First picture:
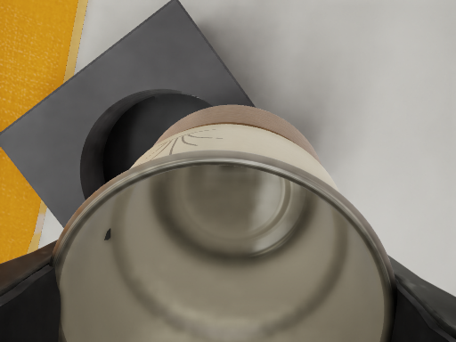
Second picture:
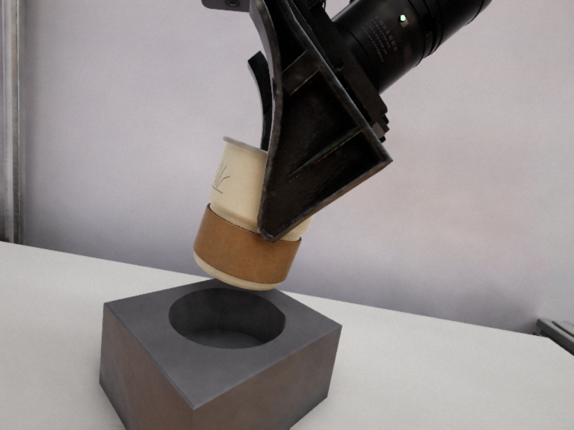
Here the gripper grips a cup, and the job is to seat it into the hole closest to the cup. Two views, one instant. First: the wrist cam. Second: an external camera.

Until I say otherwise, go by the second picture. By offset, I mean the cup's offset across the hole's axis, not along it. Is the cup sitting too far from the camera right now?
Yes
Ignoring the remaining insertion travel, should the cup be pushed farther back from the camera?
No.
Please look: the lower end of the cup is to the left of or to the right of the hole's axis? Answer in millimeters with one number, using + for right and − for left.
+1.1
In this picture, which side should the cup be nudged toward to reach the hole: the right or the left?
It should be nudged toward the left.
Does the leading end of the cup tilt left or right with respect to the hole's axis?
Left
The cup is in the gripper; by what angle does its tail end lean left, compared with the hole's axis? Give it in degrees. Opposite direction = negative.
-12.3
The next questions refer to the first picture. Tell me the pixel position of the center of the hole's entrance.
[162, 173]
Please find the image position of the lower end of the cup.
[233, 188]
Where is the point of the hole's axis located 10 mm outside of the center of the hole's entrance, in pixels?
[158, 176]
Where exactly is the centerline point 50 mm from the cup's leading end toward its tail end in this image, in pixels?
[226, 249]
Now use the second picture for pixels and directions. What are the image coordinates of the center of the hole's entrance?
[229, 313]
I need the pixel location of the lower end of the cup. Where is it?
[237, 269]
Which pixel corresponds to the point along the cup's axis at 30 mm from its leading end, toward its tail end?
[251, 231]
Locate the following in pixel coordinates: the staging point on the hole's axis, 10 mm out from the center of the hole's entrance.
[231, 298]
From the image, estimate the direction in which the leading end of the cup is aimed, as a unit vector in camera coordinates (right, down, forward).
[-0.36, 0.92, 0.14]
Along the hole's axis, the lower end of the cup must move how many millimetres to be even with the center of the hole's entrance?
17.2 mm
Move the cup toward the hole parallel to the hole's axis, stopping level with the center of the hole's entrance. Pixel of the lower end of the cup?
[234, 291]
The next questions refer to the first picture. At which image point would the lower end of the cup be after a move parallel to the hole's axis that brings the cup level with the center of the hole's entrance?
[234, 183]
